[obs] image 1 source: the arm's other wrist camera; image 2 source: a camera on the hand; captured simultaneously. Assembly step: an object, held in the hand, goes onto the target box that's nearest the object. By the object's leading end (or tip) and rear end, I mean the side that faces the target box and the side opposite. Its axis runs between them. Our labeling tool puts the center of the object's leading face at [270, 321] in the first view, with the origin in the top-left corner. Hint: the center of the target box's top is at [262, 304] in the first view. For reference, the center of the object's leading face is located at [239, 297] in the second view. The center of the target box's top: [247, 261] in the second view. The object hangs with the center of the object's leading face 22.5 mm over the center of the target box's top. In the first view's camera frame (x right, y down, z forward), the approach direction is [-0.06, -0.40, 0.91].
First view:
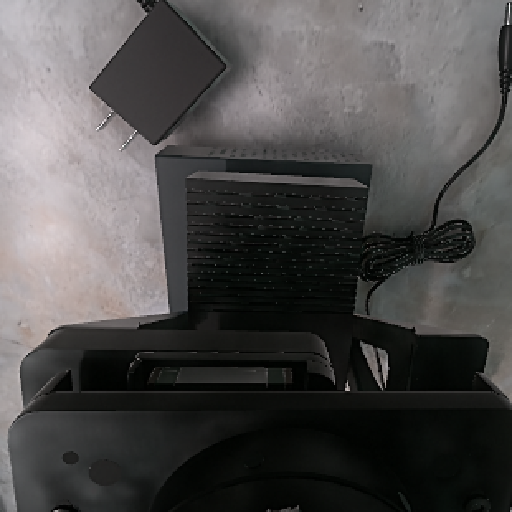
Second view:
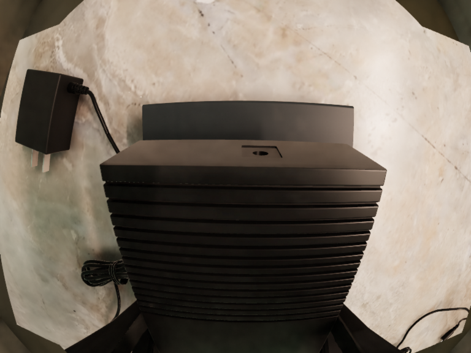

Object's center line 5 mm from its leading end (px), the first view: [270, 326]
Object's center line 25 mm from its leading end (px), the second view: [238, 345]
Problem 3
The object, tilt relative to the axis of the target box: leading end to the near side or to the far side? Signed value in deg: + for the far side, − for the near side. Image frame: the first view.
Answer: 9
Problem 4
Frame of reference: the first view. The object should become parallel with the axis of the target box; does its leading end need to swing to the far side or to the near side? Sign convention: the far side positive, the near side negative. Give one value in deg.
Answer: -9
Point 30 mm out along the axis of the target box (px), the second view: [249, 298]
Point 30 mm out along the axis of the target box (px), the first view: [261, 341]
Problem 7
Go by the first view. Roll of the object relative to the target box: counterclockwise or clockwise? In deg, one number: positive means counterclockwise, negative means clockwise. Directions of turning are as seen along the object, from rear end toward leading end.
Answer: -1
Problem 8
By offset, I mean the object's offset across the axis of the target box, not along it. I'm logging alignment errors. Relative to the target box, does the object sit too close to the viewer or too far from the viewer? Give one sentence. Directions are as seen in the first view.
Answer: It sits too close to the viewer.
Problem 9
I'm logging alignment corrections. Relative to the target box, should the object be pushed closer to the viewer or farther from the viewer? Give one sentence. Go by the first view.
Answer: It should be pushed farther from the viewer.
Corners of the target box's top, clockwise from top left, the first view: [153, 154], [374, 164], [338, 407], [178, 409]
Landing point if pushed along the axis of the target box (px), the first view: [270, 294]
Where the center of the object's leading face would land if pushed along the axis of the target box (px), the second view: [239, 270]
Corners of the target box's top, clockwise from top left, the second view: [141, 103], [354, 105], [315, 347], [173, 347]
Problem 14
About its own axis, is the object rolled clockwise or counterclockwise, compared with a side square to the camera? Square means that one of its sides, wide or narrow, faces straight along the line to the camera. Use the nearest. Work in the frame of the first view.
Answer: Clockwise
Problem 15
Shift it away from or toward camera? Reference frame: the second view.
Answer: Toward
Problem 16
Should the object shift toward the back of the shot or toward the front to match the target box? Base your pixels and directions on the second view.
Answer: Toward the front
